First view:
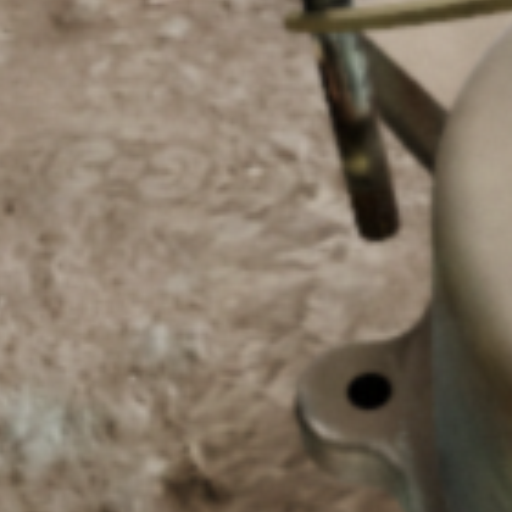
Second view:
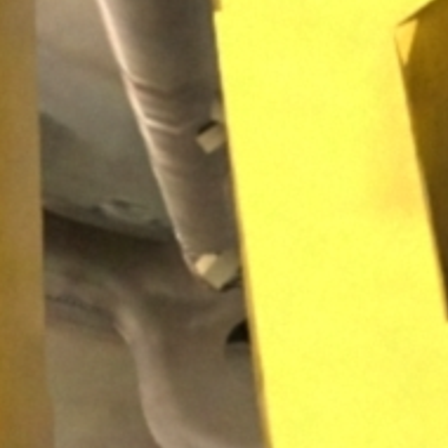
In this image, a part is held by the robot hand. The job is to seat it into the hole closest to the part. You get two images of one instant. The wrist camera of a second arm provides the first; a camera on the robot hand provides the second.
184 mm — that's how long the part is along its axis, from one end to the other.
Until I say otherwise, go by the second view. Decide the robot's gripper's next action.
Swing the part's rear end 10 degrees right and 7 degrees up in the image, pivoting on its lower end. Move the part 6.7 mm right and 2.1 mm down in the image. Then push it straight in.
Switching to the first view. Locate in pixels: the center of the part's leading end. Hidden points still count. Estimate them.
[379, 230]
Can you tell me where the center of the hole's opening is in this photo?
[369, 391]
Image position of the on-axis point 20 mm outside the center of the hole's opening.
[356, 296]
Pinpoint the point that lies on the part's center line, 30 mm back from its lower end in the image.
[329, 6]
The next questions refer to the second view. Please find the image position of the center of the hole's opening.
[259, 352]
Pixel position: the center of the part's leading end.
[222, 258]
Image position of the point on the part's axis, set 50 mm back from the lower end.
[202, 178]
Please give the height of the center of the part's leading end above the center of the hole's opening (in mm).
24.2 mm
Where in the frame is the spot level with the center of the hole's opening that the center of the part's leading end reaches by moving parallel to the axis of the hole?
[179, 324]
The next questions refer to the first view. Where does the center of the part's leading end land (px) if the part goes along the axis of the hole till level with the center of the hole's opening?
[391, 351]
